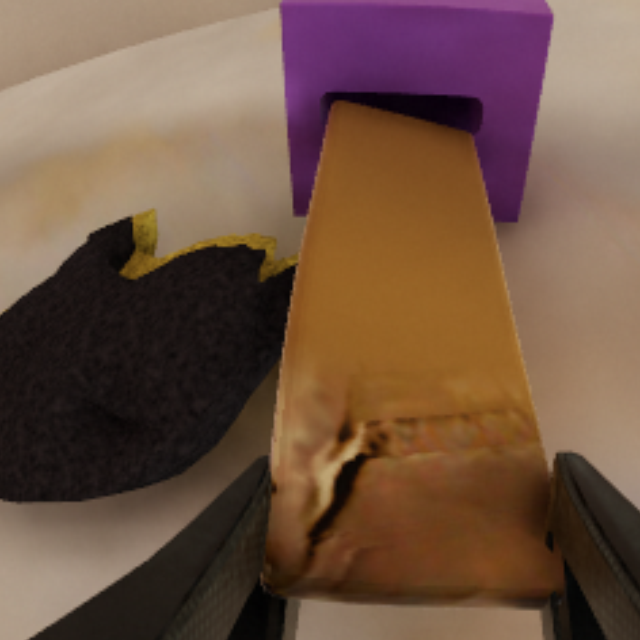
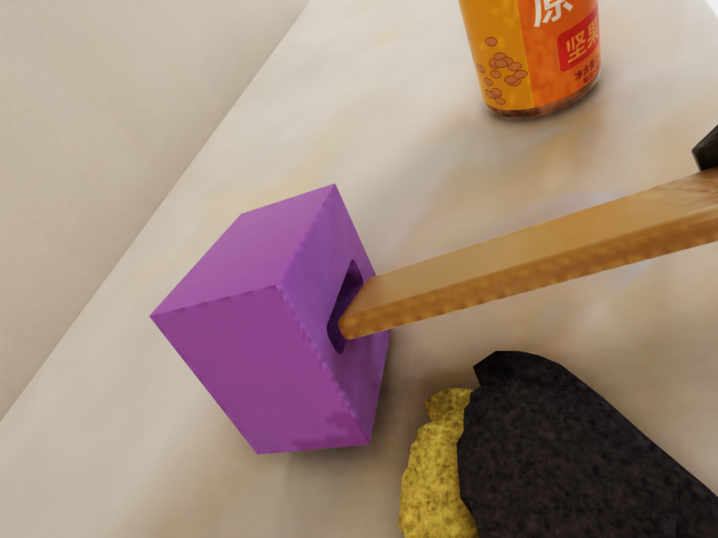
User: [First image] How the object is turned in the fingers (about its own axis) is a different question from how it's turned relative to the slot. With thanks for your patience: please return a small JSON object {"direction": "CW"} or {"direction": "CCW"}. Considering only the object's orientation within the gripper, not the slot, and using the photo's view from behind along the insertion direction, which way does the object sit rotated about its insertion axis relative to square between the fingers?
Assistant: {"direction": "CW"}
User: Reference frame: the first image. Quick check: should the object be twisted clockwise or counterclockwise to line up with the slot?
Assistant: counterclockwise
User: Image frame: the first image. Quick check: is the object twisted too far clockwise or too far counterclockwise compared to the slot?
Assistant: clockwise
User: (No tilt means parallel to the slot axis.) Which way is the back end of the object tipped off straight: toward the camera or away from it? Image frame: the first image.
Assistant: The back end is tipped toward the camera.
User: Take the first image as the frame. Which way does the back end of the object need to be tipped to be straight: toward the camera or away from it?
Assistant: The back end needs to be tipped away from the camera.
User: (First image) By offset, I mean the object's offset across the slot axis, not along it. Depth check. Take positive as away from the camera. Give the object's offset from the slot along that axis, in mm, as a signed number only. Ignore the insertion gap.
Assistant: +3
